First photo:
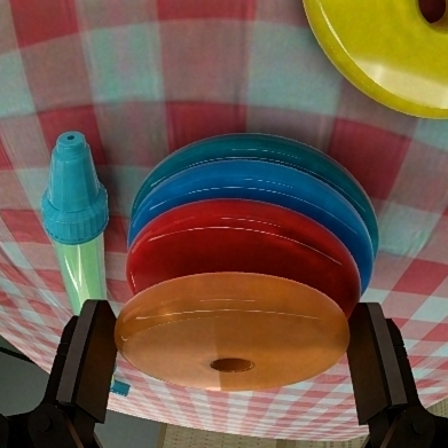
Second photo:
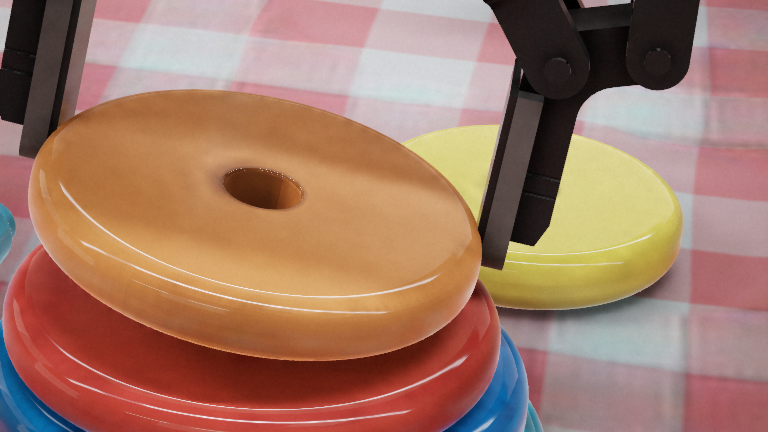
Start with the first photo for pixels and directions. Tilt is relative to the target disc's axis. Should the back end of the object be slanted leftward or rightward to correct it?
It should be slanted leftward.
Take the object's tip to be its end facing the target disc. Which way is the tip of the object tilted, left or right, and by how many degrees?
Left, 8 degrees
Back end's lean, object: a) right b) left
a
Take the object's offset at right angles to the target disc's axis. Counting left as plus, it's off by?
1.1 mm
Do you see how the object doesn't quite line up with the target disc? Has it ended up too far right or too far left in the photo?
It's ended up too far left.
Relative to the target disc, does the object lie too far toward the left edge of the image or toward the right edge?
It lies too far toward the left edge.
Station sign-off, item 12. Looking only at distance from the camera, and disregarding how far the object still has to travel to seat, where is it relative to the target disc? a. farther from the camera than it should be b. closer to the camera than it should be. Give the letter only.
a
